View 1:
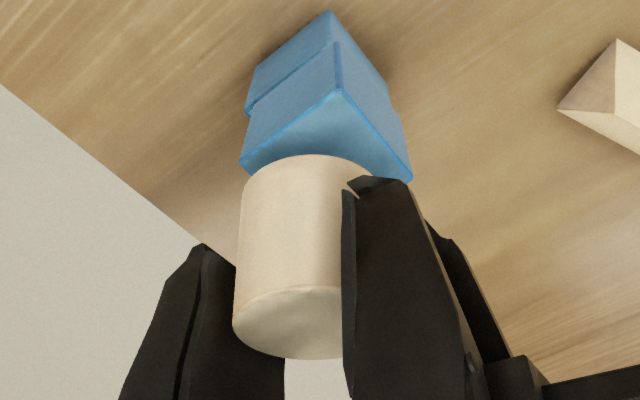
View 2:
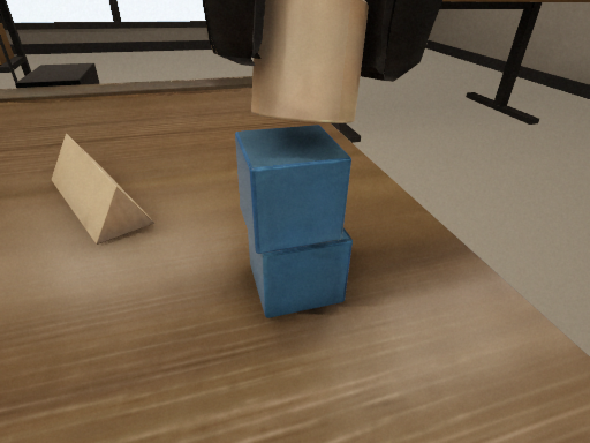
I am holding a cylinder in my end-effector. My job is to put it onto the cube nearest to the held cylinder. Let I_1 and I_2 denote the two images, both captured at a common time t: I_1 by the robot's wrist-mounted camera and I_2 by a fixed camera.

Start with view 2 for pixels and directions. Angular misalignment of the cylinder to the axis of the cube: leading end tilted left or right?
Left
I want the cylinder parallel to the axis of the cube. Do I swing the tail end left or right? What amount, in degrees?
3 degrees left
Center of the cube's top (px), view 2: [289, 143]
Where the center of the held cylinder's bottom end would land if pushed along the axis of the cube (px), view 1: [313, 180]
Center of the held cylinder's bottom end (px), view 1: [312, 200]
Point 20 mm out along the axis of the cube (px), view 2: [290, 72]
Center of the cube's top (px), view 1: [326, 171]
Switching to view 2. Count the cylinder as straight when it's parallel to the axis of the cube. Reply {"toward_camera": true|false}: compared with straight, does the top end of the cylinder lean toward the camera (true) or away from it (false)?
{"toward_camera": false}
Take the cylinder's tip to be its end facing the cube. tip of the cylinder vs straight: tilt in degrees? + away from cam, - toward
-14°
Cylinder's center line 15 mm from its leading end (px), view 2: [307, 60]
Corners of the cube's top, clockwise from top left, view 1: [234, 162], [340, 86], [417, 179], [315, 240]
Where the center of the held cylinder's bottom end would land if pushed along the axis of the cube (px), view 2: [302, 142]
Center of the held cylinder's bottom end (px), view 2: [303, 117]
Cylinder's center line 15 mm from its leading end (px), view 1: [313, 261]
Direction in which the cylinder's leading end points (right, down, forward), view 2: [-0.08, 0.94, 0.34]
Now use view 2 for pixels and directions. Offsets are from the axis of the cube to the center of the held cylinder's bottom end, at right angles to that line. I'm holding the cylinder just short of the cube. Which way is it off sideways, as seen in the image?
Right.
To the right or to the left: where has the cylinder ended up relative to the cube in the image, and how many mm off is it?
To the right, 3.7 mm
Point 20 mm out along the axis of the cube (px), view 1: [326, 230]
